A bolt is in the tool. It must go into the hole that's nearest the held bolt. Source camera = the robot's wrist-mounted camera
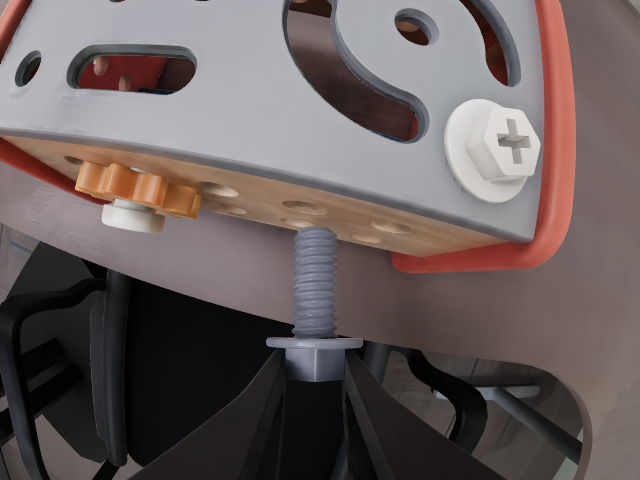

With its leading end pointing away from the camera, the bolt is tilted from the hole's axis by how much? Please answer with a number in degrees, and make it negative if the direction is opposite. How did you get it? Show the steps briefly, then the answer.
If it were straight, the bolt would be seen about 80° from end-on
It's seen about 71° from end-on
Its rear end leans 80 - 71 = 9° towards the camera, so its leading end points away from the camera
Answer: 9
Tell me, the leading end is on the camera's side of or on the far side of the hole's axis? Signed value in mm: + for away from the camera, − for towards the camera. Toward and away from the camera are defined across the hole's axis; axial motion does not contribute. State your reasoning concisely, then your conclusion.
Leading end at (316, 231), hole at (305, 207)
Gap along the axis ≈ 8.5 mm
Pushed straight in, it lands at (321, 209)
Its miss has a component of 1.3 px towards the camera
Scale that way ≈ 0.64 px/mm
Offset = 1.3 / 0.64 = 2.0 mm
Answer: -2.0
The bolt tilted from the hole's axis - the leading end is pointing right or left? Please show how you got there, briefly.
Leading end at (316, 231)
50 mm back along its center line: (315, 371)
If it were straight, that would be at (290, 364)
The difference has a component of 24.3 px right
At about 2.83 px/mm, that's 24.3 / 2.83 = 8.6 mm
Its rear end leans asin(8.6 / 50) = 10° that way, so its leading end points left
Answer: left
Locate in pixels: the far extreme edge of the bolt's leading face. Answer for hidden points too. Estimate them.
(315, 237)
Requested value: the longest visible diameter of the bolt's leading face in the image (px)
39
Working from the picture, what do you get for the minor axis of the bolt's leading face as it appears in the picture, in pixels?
13
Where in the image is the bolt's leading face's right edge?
(336, 232)
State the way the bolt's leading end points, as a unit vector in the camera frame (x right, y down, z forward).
[0.01, -0.95, 0.30]
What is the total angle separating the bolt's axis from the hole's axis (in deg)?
14
